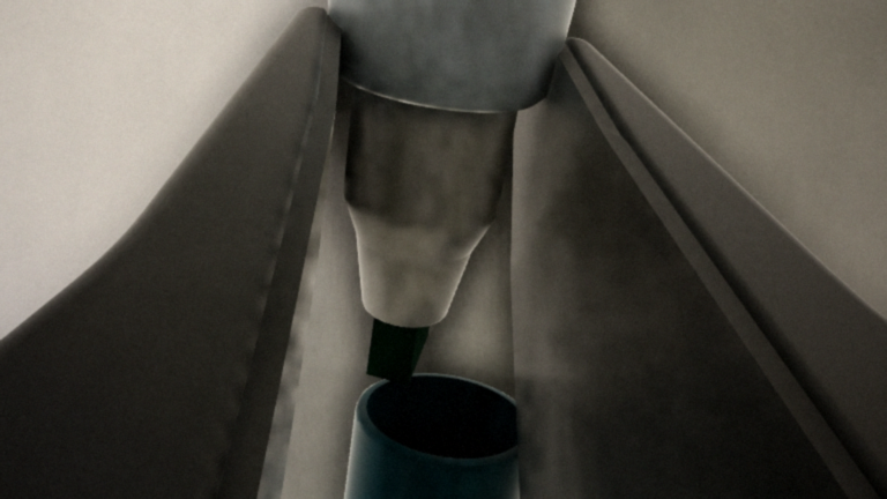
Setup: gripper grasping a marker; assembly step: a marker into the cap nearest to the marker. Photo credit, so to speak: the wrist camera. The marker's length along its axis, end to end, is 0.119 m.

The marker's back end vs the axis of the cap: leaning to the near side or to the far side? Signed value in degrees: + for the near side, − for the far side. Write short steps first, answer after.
Leading end at [393, 371]
20 mm back along its center line: [429, 126]
If it were straight, that would be at [428, 122]
The difference has a component of 3.1 px to the near side
At about 3.35 px/mm, that's 3.1 / 3.35 = 0.9 mm
Its back end leans asin(0.9 / 20) = 3° that way, so its leading end points to the far side
Answer: 3
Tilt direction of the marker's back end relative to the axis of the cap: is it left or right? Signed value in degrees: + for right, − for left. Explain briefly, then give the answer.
Leading end at [393, 371]
20 mm back along its center line: [429, 126]
If it were straight, that would be at [428, 122]
The difference has a component of 1.7 px right
At about 14.09 px/mm, that's 1.7 / 14.09 = 0.1 mm
Its back end leans asin(0.1 / 20) = 0° that way
Answer: 0
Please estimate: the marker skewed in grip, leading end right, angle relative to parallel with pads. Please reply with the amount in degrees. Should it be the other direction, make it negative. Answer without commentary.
-1
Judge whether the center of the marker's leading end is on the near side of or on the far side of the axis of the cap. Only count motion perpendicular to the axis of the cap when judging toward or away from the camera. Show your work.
Leading end at [393, 371], cap at [446, 414]
Gap along the axis ≈ 2.1 mm
Pushed straight in, it lands at [389, 395]
Its miss has a component of 10.5 px to the far side
Scale that way ≈ 6.25 px/mm
Offset = 10.5 / 6.25 = 1.7 mm
Answer: Far side
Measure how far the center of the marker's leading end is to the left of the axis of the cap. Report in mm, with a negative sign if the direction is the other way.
4.6
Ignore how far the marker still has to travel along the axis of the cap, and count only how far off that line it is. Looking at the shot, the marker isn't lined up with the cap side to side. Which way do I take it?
Right
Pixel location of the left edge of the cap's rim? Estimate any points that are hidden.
[366, 402]
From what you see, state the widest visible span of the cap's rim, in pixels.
161 px
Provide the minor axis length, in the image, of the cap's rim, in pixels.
80 px
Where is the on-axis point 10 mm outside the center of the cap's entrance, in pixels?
[465, 296]
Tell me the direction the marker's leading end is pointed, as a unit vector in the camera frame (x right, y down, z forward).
[-0.15, 0.91, 0.39]
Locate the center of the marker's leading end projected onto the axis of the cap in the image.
[450, 390]
